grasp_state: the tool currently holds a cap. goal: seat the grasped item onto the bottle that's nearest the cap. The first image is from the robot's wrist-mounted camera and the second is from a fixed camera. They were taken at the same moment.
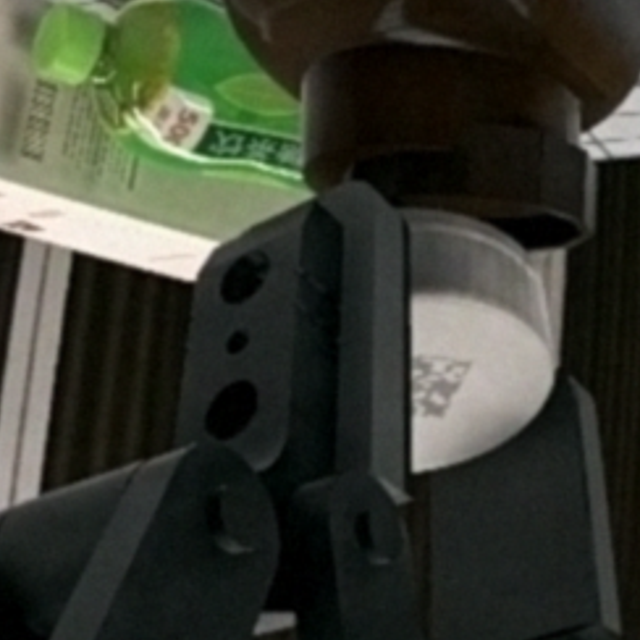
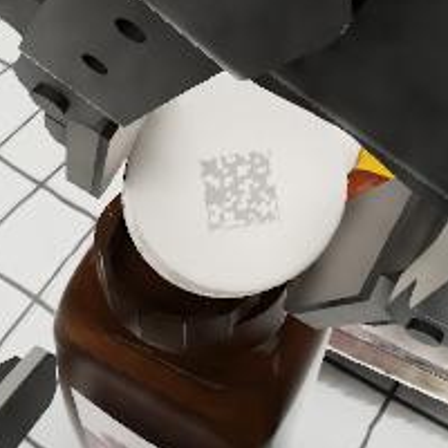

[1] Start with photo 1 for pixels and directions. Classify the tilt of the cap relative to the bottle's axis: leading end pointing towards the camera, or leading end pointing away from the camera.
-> away
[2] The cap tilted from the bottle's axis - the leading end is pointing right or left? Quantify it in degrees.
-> left, 9 degrees
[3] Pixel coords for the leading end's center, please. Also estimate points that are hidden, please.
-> [392, 313]
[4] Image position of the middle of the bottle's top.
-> [465, 227]
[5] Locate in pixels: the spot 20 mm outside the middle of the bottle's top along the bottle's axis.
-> [453, 381]
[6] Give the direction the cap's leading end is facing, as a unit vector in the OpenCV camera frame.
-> [-0.06, -0.64, 0.77]
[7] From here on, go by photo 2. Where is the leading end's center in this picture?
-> [228, 189]
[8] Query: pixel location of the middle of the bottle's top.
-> [185, 247]
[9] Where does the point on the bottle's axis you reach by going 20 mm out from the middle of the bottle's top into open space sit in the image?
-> [189, 176]
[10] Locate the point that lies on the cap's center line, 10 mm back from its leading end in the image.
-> [238, 180]
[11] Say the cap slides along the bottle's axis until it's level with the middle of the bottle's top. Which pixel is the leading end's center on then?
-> [223, 230]
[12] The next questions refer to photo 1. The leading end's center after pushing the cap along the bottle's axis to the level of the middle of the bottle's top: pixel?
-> [400, 222]
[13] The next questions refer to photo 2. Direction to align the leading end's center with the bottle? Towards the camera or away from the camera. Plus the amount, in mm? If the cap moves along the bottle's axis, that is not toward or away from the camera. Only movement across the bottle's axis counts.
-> towards, 4.7 mm
